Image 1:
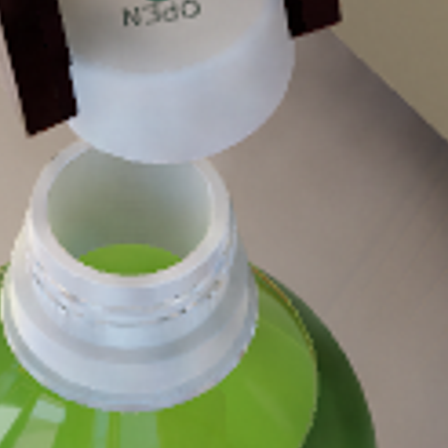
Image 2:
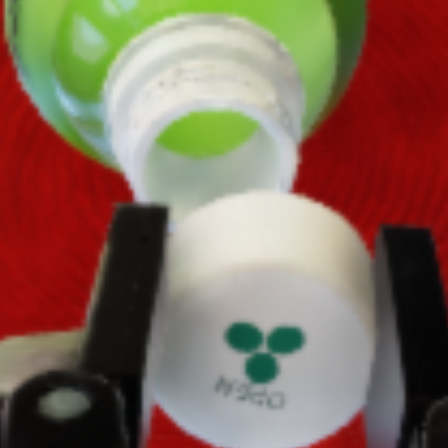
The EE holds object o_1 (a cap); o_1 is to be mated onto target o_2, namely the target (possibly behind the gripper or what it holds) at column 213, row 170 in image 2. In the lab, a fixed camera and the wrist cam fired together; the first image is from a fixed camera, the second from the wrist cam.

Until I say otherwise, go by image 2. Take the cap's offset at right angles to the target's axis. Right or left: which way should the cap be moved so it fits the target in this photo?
left

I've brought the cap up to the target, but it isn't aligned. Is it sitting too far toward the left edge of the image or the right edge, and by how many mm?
The right edge, 4.3 mm

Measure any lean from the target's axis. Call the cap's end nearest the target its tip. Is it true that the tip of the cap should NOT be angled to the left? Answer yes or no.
no

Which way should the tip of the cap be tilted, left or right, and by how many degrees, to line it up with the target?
Left, 7 degrees

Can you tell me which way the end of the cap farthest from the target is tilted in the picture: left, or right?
Left

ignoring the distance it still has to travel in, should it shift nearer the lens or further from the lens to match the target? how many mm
nearer the lens, 2.3 mm

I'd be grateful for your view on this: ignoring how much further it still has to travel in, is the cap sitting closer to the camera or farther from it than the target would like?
farther
